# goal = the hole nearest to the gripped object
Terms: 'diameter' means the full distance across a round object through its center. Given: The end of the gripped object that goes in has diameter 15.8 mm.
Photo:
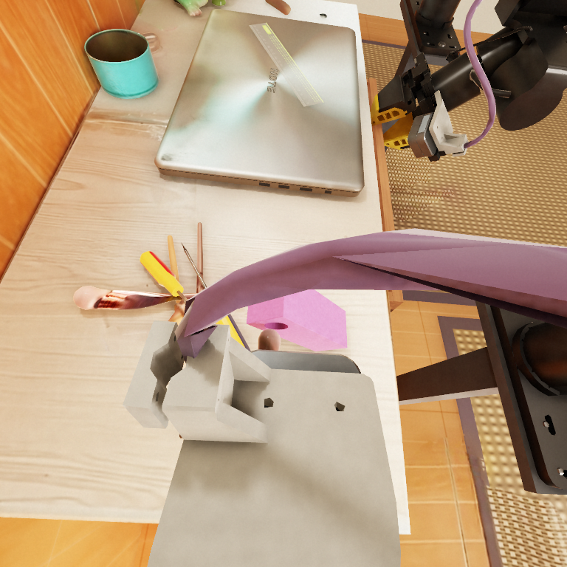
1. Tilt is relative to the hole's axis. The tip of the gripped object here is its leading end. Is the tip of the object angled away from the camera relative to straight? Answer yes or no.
yes
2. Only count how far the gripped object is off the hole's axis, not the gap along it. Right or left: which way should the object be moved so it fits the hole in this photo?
right
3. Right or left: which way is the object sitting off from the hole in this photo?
left
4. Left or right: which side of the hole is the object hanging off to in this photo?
left
